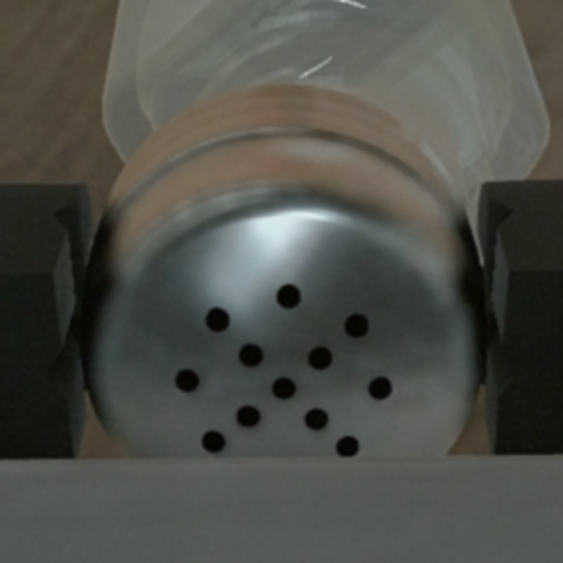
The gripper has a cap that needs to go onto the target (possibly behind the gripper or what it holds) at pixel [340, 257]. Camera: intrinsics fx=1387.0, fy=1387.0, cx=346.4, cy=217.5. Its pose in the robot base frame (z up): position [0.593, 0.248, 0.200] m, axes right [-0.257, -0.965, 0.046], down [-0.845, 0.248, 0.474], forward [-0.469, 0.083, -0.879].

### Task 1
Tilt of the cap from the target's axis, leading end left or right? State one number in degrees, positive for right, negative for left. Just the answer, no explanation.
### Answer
0.4
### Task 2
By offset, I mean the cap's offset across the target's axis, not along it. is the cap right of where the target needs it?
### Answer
no
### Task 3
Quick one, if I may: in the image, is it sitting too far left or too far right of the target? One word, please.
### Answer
left
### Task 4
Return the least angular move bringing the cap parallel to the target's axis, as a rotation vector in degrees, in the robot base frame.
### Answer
[-1, -7, 0]
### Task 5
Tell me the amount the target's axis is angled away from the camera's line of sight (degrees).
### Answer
30.1
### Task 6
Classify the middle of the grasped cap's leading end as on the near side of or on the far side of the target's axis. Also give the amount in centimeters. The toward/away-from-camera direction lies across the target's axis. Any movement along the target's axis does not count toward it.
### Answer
0.07 cm to the near side
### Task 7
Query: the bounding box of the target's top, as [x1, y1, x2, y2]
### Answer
[170, 103, 506, 394]
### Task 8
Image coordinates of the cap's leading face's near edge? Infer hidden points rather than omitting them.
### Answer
(275, 84)
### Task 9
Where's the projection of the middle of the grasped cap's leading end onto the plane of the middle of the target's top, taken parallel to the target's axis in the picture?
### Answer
(285, 253)
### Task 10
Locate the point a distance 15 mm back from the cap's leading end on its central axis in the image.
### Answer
(284, 341)
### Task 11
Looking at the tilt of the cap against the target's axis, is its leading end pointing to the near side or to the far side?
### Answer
far side
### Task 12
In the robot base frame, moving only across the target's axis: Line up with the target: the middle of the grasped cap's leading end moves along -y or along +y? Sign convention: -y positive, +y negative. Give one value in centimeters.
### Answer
0.45
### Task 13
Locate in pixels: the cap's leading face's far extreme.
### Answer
(295, 428)
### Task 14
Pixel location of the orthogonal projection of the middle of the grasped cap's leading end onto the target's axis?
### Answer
(341, 269)
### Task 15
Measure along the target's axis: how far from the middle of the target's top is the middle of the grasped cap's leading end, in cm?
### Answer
0.20 cm
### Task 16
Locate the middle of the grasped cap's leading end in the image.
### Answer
(285, 264)
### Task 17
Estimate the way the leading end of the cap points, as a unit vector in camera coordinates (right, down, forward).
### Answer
[-0.03, -0.37, 0.93]
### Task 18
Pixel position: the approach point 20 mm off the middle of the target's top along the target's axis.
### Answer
(351, 388)
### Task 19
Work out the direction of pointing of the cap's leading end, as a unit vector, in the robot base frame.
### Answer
[-0.12, 0.02, -0.99]
